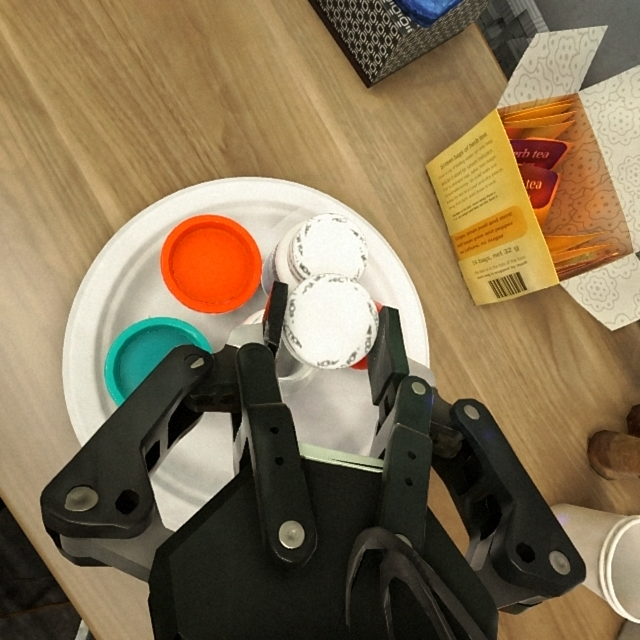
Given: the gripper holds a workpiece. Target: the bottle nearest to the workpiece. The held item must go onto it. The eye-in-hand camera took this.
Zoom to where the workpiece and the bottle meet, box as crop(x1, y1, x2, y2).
crop(210, 220, 430, 440)
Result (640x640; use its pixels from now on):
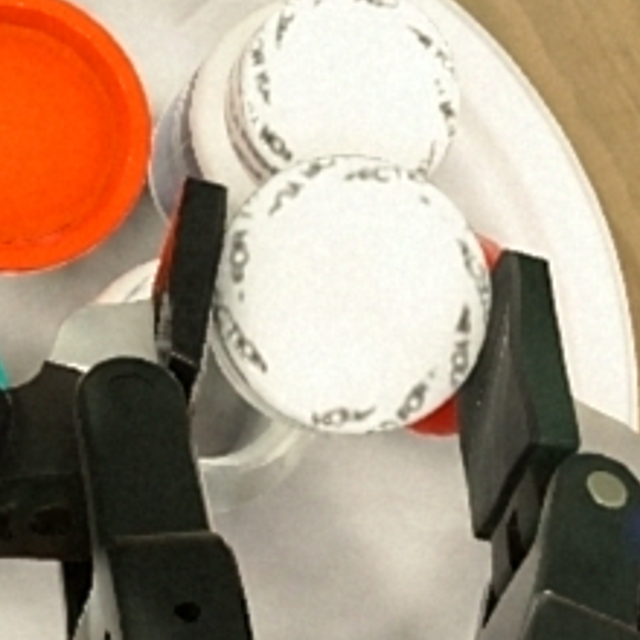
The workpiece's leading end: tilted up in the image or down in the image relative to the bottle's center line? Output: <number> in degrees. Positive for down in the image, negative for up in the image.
2
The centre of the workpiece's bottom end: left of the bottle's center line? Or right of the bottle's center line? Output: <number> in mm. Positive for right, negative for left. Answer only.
11
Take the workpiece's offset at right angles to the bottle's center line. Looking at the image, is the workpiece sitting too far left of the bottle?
No
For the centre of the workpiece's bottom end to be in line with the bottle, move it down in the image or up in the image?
down
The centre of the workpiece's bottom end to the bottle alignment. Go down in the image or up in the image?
down
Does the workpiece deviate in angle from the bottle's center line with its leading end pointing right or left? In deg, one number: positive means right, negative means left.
6
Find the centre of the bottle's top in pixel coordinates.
[227, 377]
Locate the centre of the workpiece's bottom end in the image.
[330, 307]
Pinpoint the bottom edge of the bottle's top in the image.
[226, 475]
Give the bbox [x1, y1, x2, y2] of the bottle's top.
[131, 282, 318, 474]
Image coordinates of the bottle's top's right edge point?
[320, 378]
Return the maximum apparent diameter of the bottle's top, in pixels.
192
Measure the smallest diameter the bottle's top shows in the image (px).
185
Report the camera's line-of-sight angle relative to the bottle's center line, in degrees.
13
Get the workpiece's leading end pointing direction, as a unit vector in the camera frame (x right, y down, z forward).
[-0.19, 0.13, 0.97]
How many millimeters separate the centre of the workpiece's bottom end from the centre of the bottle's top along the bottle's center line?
Hard to tell when looking along the axis: about 15 to 37 mm. A side view would help.
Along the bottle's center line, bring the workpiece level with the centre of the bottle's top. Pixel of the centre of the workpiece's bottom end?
[295, 318]
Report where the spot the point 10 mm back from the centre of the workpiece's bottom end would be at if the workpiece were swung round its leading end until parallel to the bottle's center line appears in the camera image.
[351, 301]
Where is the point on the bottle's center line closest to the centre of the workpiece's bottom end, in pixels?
[256, 372]
